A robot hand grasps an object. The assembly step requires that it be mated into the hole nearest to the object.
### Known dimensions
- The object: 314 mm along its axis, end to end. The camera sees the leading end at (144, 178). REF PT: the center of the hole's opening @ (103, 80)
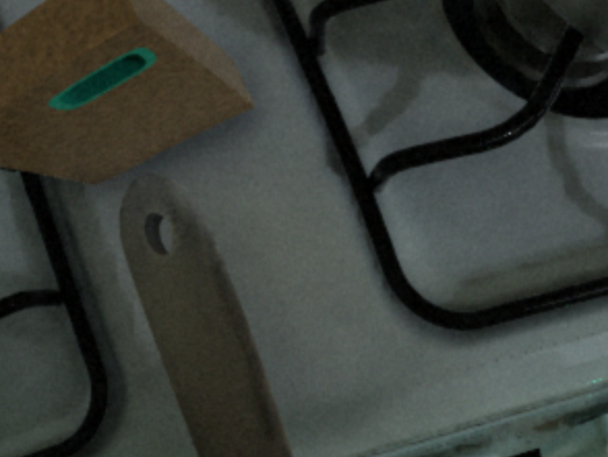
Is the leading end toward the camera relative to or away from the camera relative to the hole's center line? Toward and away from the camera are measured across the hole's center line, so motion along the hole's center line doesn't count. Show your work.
Leading end at (144, 178), hole at (103, 80)
Gap along the axis ≈ 28.7 mm
Pushed straight in, it lands at (107, 87)
Its miss has a component of 8.3 px away from the camera
Scale that way ≈ 1.66 px/mm
Offset = 8.3 / 1.66 = 5.0 mm
So: away
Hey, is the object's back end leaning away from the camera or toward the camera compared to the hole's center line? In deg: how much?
1 deg toward
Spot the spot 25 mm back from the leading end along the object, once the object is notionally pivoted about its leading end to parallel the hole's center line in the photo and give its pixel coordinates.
(177, 266)
